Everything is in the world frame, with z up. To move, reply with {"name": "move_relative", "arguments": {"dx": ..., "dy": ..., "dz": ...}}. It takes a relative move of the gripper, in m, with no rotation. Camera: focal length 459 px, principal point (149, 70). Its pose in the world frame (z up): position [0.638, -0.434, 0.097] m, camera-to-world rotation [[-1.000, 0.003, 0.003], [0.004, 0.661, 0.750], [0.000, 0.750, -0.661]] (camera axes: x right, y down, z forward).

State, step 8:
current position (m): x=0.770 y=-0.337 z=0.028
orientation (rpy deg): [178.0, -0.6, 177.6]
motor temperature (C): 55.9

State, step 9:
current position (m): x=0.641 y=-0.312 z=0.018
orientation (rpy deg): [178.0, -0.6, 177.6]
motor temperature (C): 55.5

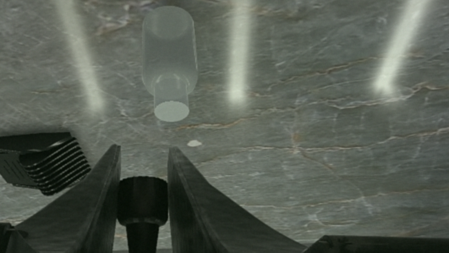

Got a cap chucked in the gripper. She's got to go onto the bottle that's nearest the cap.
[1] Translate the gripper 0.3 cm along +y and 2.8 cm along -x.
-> {"name": "move_relative", "arguments": {"dx": -0.028, "dy": 0.003, "dz": 0.000}}
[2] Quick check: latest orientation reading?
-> [178.0, -0.6, 177.6]
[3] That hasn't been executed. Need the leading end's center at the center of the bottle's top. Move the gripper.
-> {"name": "move_relative", "arguments": {"dx": -0.009, "dy": -0.005, "dz": -0.023}}
